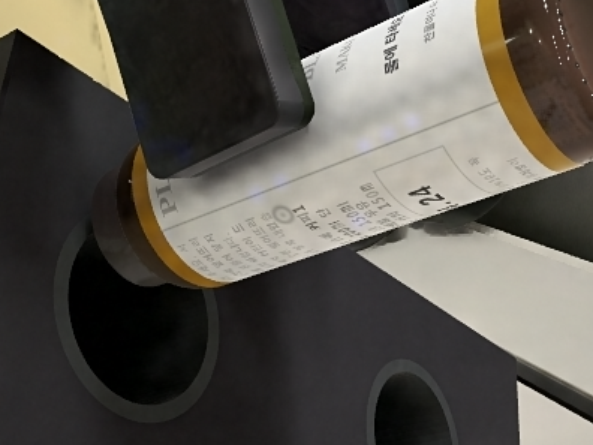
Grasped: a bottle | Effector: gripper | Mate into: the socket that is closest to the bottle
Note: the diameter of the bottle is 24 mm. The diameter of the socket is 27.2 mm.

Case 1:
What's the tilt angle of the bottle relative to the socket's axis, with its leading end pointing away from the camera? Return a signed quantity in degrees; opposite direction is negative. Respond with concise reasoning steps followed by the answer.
If it were straight, the bottle would be seen about 47° from end-on
It's seen about 47° from end-on
Its rear end leans 47 - 47 = 0°
=> 0
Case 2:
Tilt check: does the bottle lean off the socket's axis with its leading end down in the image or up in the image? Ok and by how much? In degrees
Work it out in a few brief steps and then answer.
Leading end at [139, 226]
50 mm back along its center line: [429, 111]
If it were straight, that would be at [429, 117]
The difference has a component of 6.2 px up in the image
At about 8.32 px/mm, that's 6.2 / 8.32 = 0.7 mm
Its rear end leans asin(0.7 / 50) = 1° that way, so its leading end points down in the image
=> down, 1°
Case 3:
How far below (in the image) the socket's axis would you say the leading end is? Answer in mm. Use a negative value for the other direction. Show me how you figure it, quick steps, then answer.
Leading end at [139, 226], socket at [142, 310]
Gap along the axis ≈ 2.7 mm
Pushed straight in, it lands at [126, 230]
Its miss has a component of 80.6 px up in the image
Scale that way ≈ 6.88 px/mm
Offset = 80.6 / 6.88 = 11.7 mm
=> -11.7
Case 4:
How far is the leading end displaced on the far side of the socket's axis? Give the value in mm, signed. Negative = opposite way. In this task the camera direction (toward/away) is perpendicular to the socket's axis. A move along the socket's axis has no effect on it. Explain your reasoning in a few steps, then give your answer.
Leading end at [139, 226], socket at [142, 310]
Gap along the axis ≈ 2.7 mm
Pushed straight in, it lands at [126, 230]
Its miss has a component of 10.0 px away from the camera
Scale that way ≈ 4.91 px/mm
Offset = 10.0 / 4.91 = 2.0 mm
=> 2.0
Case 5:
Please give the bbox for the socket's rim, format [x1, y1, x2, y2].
[68, 219, 208, 404]
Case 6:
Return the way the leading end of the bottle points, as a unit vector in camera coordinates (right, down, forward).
[-0.80, 0.30, 0.52]
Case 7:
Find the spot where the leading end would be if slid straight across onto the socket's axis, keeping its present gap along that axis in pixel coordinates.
[156, 306]
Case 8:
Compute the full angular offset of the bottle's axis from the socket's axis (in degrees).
1°
